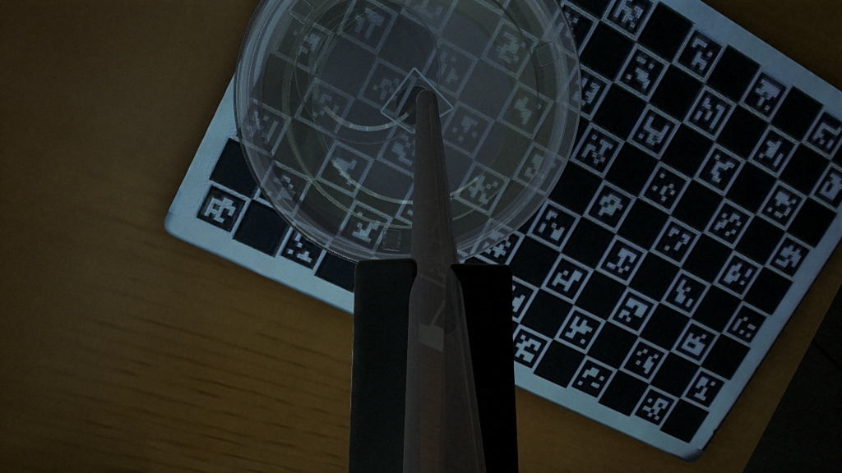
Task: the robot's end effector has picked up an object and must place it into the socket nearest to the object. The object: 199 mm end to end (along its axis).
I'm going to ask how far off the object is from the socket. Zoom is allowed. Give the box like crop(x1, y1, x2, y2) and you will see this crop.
crop(370, 50, 480, 160)
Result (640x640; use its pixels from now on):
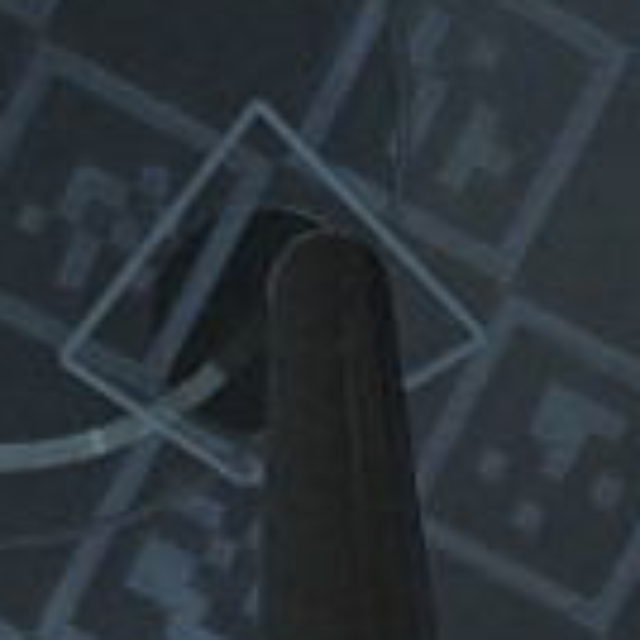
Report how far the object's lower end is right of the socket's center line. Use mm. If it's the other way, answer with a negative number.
+1.9
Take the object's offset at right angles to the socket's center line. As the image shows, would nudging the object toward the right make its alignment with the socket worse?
Yes
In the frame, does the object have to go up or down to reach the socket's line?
It has to go down in the frame.
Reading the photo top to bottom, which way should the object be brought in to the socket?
Toward the bottom
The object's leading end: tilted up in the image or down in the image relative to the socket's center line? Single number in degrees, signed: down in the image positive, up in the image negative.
-1
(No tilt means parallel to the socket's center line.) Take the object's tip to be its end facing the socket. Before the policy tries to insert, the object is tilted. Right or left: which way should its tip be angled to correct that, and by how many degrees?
Left, 9 degrees
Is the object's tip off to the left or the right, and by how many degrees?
The right, 9°
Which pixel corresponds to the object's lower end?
[330, 290]
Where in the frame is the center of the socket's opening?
[285, 299]
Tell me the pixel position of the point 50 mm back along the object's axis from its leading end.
[339, 481]
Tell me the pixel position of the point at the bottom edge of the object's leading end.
[330, 352]
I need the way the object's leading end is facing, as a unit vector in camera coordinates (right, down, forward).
[0.00, -0.31, 0.95]
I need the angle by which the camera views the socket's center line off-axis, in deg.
11°
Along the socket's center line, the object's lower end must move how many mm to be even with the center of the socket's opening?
Can't tell exactly from nearly end-on: probably 0 to 15 mm. A side view would settle it.
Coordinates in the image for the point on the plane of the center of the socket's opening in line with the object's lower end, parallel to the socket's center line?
[323, 284]
